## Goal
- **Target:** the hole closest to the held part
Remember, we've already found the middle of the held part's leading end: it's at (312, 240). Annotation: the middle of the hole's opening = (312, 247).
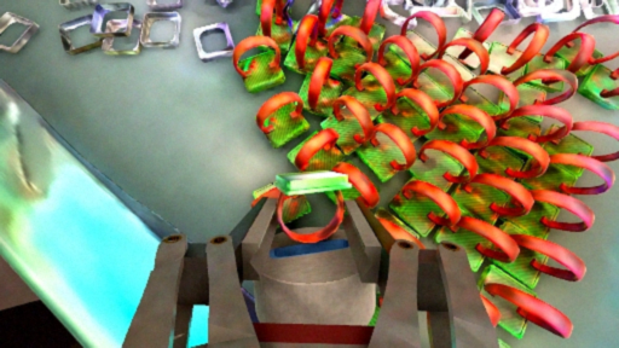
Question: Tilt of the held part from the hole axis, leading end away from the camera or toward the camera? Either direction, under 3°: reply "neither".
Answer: neither
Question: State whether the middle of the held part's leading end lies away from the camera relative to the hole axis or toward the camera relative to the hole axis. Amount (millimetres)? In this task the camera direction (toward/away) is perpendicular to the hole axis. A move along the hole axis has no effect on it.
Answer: away, 6.3 mm
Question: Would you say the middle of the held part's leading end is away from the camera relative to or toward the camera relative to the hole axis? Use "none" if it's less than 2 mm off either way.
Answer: away
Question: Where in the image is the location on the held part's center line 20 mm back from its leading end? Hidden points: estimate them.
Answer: (311, 213)
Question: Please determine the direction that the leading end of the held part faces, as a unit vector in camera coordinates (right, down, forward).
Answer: [0.05, 0.99, 0.12]
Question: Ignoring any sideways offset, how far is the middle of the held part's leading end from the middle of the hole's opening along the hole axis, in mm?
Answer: 2.3 mm
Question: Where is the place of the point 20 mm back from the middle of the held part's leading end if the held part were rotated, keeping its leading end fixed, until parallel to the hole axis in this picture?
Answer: (311, 213)
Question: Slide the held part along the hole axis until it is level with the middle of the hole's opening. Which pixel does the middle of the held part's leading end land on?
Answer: (312, 243)
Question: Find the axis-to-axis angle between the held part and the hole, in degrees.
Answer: 1.0°
